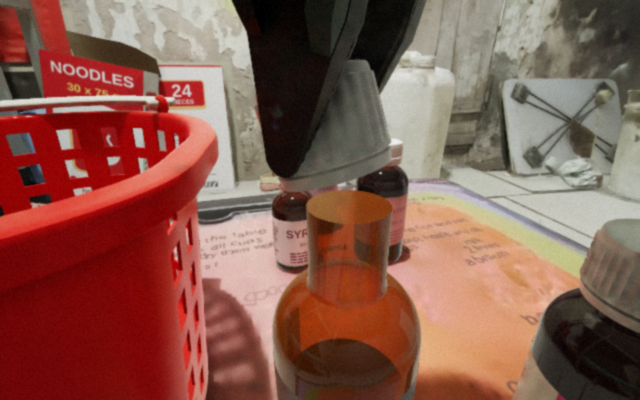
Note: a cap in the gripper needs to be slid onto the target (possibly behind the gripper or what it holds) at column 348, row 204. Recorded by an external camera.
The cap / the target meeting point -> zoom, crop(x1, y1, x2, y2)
crop(260, 50, 450, 240)
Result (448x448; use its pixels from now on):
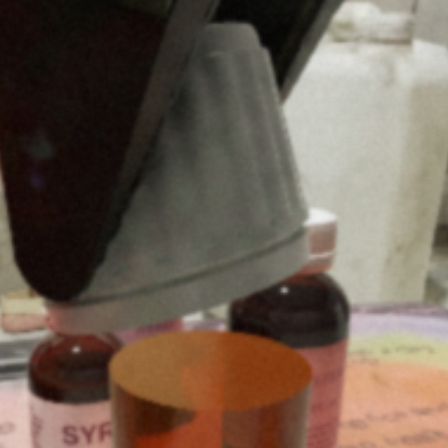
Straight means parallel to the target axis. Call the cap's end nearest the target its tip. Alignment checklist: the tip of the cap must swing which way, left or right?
left
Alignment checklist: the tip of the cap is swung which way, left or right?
right
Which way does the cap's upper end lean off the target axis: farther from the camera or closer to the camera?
Farther
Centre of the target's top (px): (209, 365)
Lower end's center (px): (180, 291)
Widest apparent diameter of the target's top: 205 px
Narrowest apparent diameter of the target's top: 81 px
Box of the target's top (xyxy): [107, 329, 312, 411]
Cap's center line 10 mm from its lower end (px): (157, 208)
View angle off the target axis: 67°
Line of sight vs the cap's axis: 80°
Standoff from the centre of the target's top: 9 mm
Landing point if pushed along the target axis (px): (179, 359)
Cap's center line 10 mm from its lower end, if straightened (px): (181, 206)
